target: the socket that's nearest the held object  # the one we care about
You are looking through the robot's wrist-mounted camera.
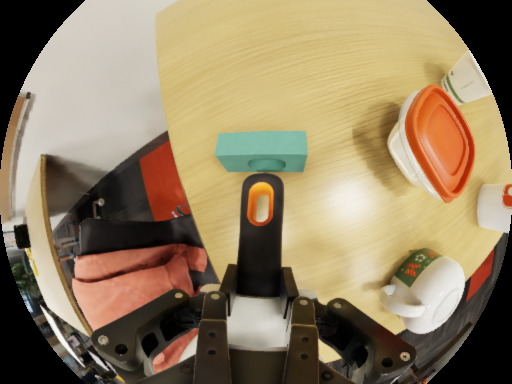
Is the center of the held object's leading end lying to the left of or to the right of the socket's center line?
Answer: Left
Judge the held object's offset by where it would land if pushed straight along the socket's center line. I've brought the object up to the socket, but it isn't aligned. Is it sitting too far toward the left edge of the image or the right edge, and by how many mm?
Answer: The left edge, 2 mm
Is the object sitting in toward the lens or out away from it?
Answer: in
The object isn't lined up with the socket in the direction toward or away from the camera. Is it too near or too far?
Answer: Too near
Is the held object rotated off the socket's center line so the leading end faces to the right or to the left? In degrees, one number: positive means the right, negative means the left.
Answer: -1
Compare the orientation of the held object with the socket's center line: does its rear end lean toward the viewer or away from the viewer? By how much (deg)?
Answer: Toward, 1°
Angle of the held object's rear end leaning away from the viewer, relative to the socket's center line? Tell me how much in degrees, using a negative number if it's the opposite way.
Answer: -1
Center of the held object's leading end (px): (263, 175)
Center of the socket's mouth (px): (266, 164)
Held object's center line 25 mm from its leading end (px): (262, 202)
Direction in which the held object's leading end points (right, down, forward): [0.05, -0.95, 0.29]
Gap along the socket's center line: 16 mm
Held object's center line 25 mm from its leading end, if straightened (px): (262, 202)
